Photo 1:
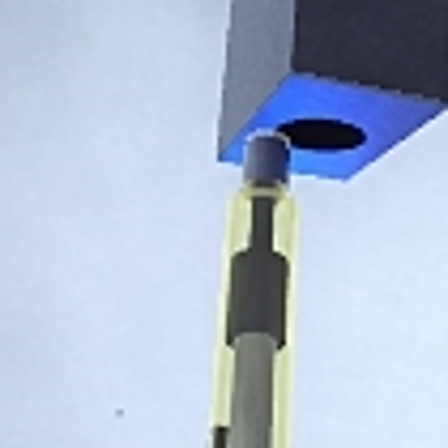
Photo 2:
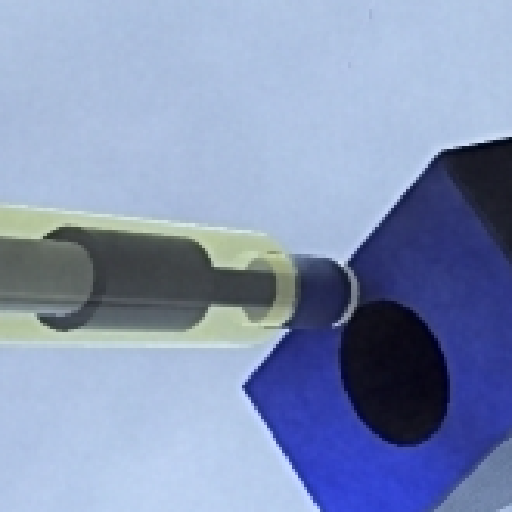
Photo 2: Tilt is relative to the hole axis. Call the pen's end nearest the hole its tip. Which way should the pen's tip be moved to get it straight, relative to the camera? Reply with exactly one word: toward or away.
toward
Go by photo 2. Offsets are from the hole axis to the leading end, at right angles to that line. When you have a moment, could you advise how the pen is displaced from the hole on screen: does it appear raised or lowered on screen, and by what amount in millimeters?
Raised, 8.5 mm
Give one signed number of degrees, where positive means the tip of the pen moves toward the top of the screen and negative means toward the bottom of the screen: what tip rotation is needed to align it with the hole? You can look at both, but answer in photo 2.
11
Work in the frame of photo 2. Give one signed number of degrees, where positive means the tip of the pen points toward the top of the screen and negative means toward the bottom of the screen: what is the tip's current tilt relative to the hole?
-11
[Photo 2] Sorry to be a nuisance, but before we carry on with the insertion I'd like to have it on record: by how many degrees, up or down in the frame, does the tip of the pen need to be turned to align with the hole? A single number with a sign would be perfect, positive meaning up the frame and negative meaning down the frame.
+11°
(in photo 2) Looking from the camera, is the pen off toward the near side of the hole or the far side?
Far side
